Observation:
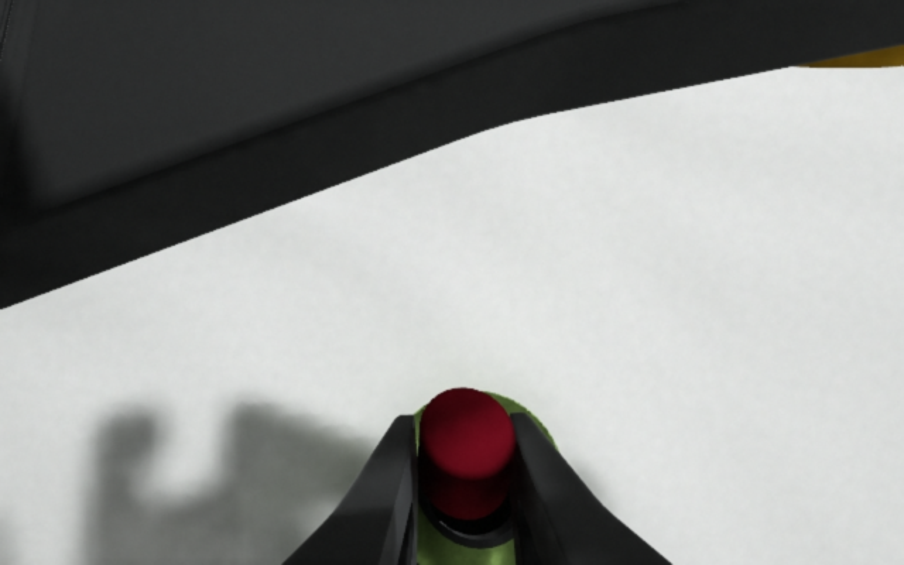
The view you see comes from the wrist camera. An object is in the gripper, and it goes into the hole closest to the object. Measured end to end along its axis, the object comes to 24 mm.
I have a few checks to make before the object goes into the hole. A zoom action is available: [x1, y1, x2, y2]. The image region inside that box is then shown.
[370, 345, 590, 565]
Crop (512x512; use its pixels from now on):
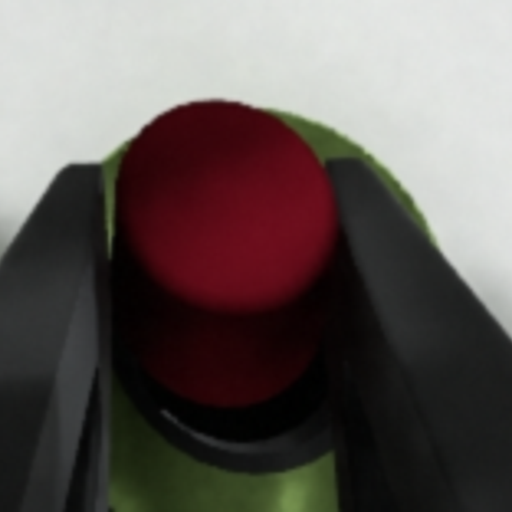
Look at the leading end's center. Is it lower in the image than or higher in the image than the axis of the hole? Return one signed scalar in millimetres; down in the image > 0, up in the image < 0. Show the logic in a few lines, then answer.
Leading end at [217, 293], hole at [244, 320]
Gap along the axis ≈ 5.4 mm
Pushed straight in, it lands at [213, 296]
Its miss has a component of 23.8 px up in the image
Scale that way ≈ 12.4 px/mm
Offset = 23.8 / 12.4 = 1.9 mm
Final answer: -1.9
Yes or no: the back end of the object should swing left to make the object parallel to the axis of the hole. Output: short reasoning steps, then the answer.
Leading end at [217, 293]
20 mm back along its center line: [245, 214]
If it were straight, that would be at [234, 282]
The difference has a component of 12.2 px right
At about 14.56 px/mm, that's 12.2 / 14.56 = 0.8 mm
Its back end leans asin(0.8 / 20) = 2° that way, so its leading end points left
Final answer: Yes
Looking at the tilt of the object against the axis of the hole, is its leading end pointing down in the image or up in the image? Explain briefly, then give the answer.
Leading end at [217, 293]
20 mm back along its center line: [245, 214]
If it were straight, that would be at [234, 282]
The difference has a component of 68.5 px up in the image
At about 15.13 px/mm, that's 68.5 / 15.13 = 4.5 mm
Its back end leans asin(4.5 / 20) = 13° that way, so its leading end points down in the image
Final answer: Down
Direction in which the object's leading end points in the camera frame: [-0.08, 0.54, 0.84]
